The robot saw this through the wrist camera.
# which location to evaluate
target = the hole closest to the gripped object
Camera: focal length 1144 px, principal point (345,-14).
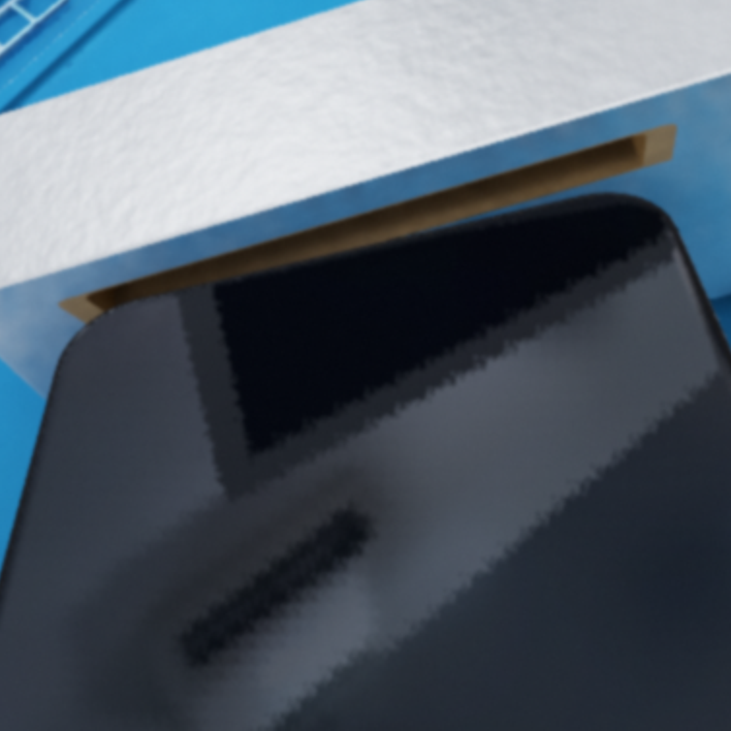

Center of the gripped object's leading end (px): (363,258)
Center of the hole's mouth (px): (362,230)
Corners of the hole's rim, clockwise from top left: (88,293), (645,132), (652,163), (111,318)
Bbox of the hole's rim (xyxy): [88, 132, 652, 318]
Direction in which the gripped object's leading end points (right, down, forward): [-0.02, -0.46, 0.89]
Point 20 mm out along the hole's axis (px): (382,370)
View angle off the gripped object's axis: 40.6°
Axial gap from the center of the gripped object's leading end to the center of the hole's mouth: 6.7 mm
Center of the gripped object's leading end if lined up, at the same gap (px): (368,274)
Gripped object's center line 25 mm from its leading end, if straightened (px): (391,452)
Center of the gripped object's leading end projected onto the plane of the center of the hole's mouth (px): (357,214)
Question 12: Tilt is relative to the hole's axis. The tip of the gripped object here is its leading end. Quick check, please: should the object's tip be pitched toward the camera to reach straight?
Yes
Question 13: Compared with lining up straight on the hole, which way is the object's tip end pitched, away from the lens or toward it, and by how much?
Away from the lens, 15.2°
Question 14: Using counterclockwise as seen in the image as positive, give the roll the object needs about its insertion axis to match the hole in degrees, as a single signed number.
3.8
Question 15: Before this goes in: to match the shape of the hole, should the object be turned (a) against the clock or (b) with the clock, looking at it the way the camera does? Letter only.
a
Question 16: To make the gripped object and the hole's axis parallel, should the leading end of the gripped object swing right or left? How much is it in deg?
3.6° left
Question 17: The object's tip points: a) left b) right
b
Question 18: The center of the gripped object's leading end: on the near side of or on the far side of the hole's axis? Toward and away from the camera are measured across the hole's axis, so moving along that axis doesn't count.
Near side
